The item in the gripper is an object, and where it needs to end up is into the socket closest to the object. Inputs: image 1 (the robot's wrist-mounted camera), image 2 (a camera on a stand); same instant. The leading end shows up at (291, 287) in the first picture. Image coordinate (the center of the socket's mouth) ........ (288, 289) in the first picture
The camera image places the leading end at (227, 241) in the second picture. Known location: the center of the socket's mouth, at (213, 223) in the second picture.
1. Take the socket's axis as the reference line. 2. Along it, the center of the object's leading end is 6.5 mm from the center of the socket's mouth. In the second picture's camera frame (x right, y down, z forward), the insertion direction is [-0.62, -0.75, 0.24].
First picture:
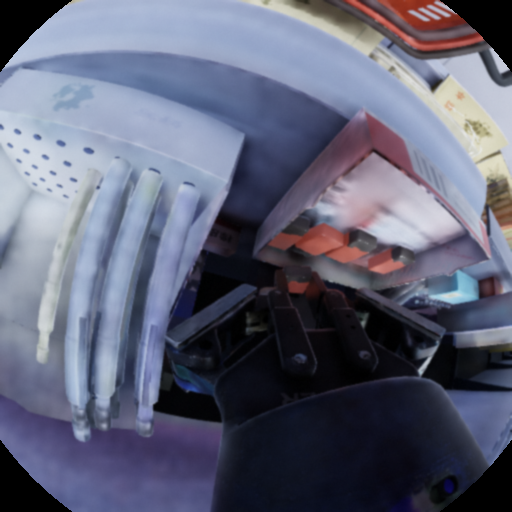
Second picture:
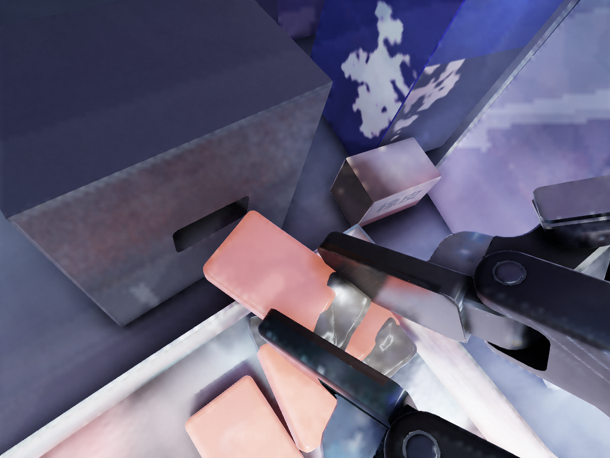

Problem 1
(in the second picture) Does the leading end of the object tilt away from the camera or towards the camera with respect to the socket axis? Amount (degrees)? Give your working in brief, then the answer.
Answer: If it were straight, the object would be seen about 70° from end-on
It's seen about 80° from end-on
Its back end leans 80 - 70 = 10° away from the camera, so its leading end points towards the camera
Final answer: 10° towards
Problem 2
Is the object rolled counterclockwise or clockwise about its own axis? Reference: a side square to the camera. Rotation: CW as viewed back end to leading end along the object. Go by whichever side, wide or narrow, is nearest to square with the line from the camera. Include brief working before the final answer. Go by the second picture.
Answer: Across its leading end, its midline runs from (201, 273) to (250, 212)
Square to the camera, that would run from (202, 273) to (250, 209)
So it's rolled about 12° clockwise
Final answer: Clockwise
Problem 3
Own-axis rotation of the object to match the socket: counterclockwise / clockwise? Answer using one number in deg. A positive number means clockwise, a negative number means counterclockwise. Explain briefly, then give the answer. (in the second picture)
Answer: Across its leading end, its midline runs from (201, 273) to (250, 212)
Matched to the socket, that would run from (201, 271) to (250, 214)
So it's rolled about 8° counterclockwise
Final answer: 8
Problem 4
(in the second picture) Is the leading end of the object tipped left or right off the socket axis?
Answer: Left
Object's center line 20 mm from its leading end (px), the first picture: (294, 280)
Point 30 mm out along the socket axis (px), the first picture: (303, 284)
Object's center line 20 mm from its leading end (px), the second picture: (285, 283)
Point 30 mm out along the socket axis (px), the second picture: (276, 308)
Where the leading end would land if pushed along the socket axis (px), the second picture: (214, 223)
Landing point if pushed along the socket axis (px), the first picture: (288, 288)
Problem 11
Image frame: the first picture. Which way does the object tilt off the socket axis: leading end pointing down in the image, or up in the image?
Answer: Down
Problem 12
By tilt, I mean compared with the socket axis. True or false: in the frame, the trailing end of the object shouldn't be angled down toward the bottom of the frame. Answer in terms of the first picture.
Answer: False
